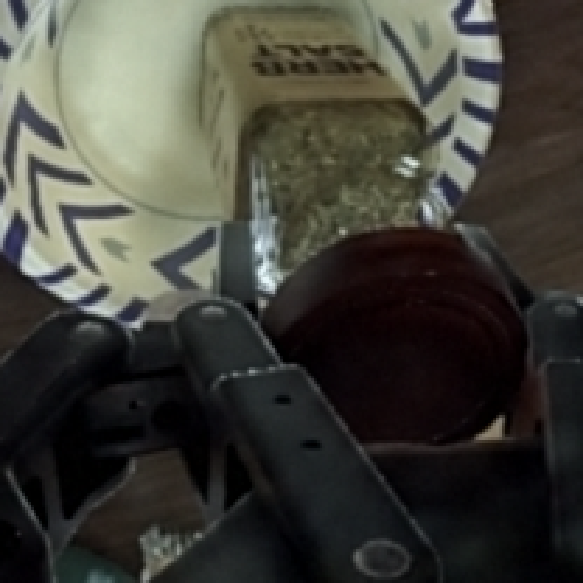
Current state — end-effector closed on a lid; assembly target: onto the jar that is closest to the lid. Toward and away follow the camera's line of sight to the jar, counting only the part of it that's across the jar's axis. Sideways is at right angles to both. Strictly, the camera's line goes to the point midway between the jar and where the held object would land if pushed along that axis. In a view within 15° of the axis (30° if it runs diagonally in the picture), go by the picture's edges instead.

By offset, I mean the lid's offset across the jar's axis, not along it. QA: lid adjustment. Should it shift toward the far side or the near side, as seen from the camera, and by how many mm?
Far side, 7.0 mm
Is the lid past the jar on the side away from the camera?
No
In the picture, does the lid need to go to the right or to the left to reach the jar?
It needs to go to the right.
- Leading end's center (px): (386, 332)
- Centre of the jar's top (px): (372, 270)
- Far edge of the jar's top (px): (402, 330)
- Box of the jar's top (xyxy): [280, 188, 459, 344]
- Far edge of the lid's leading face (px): (425, 410)
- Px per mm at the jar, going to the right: 5.1
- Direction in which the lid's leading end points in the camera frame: [-0.02, -0.42, 0.91]
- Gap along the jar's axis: 24.3 mm
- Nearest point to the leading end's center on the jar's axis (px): (414, 350)
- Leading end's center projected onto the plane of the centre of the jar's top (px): (346, 252)
